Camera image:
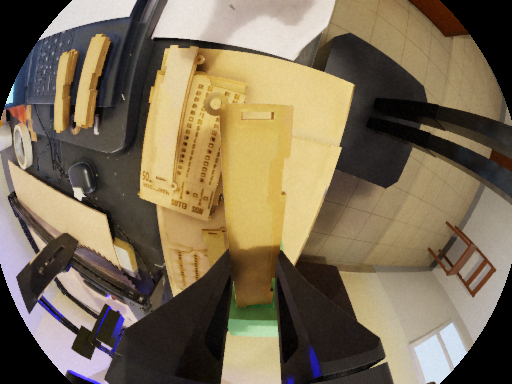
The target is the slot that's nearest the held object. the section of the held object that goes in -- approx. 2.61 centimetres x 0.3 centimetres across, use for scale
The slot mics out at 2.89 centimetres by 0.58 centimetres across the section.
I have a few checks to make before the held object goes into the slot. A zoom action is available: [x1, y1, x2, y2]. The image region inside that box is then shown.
[220, 210, 340, 330]
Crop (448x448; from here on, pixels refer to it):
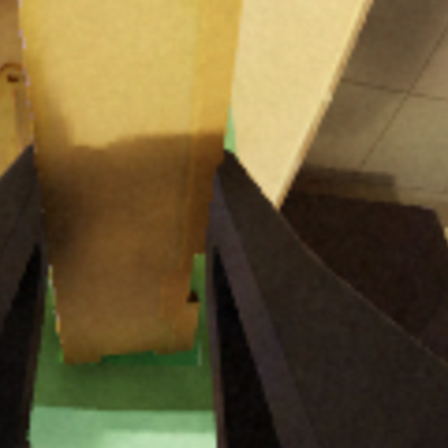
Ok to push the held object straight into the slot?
No. Roll the held object 10° clockwise, as seen from its back end. Then push it straight in.
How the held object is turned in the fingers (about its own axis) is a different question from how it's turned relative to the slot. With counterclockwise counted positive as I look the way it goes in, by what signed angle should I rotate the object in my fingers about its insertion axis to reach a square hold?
-9°
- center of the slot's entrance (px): (129, 352)
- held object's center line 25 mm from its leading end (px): (127, 290)
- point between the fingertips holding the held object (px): (129, 175)
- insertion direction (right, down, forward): [0.00, 0.89, 0.45]
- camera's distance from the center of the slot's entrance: 14.7 cm
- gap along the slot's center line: 0.7 mm
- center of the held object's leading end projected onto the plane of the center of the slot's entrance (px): (126, 354)
